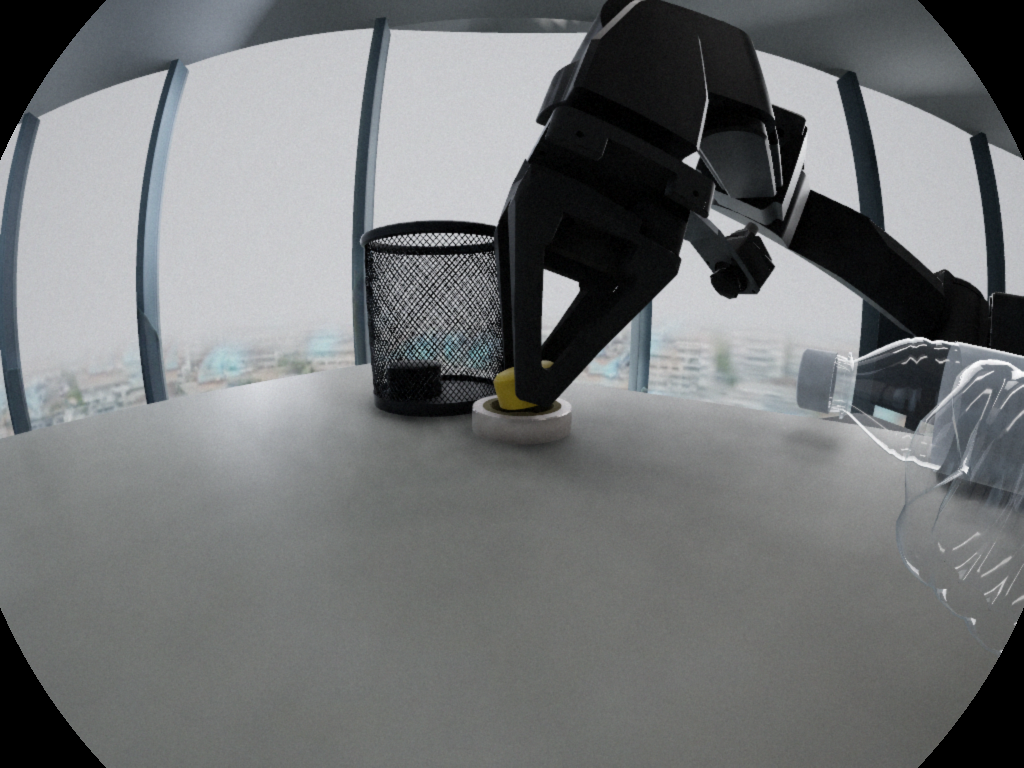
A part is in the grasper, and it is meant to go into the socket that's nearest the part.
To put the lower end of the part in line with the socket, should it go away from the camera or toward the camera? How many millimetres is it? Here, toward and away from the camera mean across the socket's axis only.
away, 10.4 mm
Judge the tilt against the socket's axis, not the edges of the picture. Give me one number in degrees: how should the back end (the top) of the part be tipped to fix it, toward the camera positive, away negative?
-2°
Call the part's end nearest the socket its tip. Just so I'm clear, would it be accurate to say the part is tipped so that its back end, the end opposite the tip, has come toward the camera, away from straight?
Yes
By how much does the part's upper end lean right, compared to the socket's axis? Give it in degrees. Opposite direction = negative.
-15
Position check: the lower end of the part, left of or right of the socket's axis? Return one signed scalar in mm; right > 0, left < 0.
4.2
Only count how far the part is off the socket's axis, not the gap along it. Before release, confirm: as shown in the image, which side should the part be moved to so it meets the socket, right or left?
Left
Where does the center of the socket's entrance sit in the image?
(522, 404)
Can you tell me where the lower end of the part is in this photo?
(531, 397)
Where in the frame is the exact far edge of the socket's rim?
(522, 397)
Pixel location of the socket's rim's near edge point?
(521, 413)
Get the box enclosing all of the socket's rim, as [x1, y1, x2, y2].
[490, 397, 554, 413]
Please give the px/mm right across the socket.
2.1
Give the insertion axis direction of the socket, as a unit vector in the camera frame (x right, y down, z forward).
[0.00, 0.98, 0.21]
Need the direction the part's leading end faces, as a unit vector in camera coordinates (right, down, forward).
[0.25, 0.94, 0.23]
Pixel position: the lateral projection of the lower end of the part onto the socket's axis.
(522, 391)
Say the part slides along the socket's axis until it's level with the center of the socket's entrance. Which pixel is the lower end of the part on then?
(531, 411)
